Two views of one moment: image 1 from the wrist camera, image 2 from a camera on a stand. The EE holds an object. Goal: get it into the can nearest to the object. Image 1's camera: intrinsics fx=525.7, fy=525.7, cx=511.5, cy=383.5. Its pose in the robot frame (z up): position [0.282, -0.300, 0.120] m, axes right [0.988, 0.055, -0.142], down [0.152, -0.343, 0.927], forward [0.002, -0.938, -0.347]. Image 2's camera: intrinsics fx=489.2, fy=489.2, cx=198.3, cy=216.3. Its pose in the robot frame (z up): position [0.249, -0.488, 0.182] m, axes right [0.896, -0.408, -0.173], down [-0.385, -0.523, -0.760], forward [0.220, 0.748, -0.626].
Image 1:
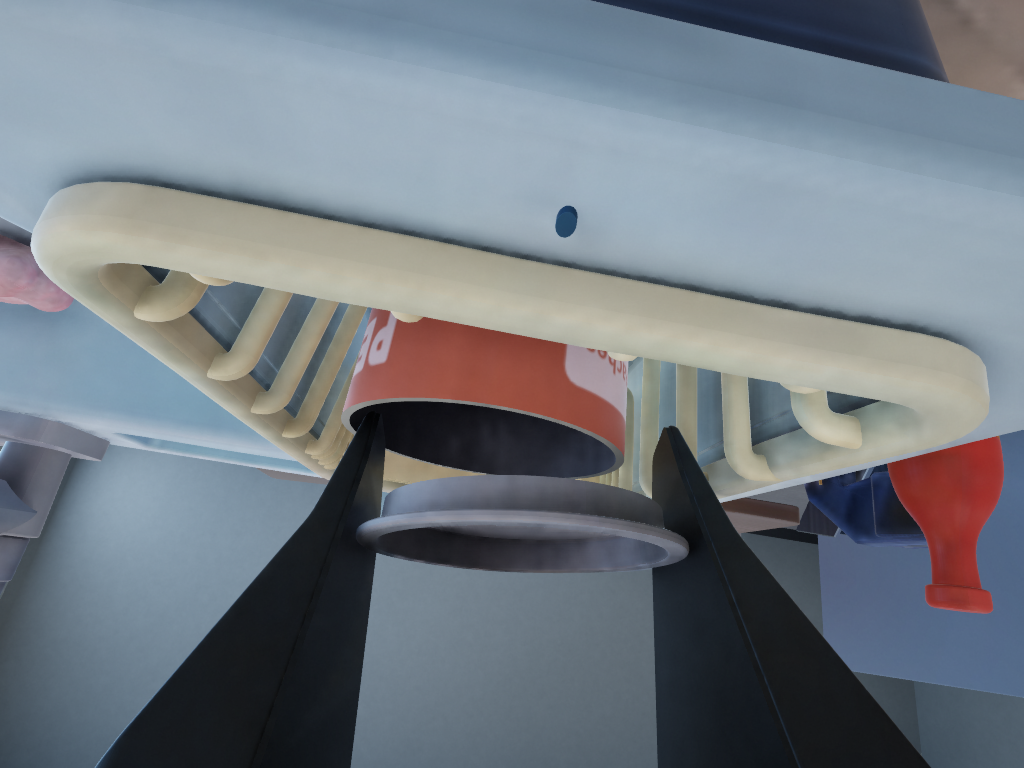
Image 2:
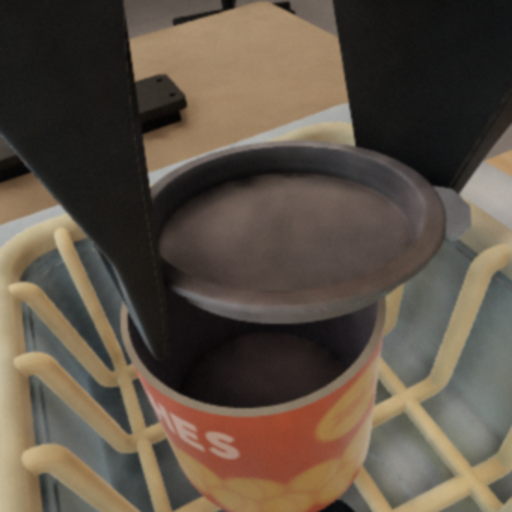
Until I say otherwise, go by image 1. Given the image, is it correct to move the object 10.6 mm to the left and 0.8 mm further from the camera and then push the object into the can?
No. Swing the object's tail end 5.3° to the left and 5.7° further from the camera, pivoting on its leading end. Then make that move, and push it straight in.
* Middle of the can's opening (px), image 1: (483, 445)
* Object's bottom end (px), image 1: (522, 512)
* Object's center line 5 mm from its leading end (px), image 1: (521, 536)
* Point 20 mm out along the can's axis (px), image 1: (467, 537)
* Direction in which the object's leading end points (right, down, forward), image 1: [0.04, -0.90, 0.44]
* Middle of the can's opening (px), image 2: (247, 294)
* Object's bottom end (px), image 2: (279, 233)
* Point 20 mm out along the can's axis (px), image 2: (237, 232)
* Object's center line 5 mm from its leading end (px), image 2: (279, 215)
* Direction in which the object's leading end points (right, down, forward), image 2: [0.13, 0.84, 0.53]
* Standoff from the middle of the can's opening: 13.3 mm
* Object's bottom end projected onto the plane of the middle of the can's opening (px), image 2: (283, 273)
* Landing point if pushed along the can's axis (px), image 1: (530, 452)
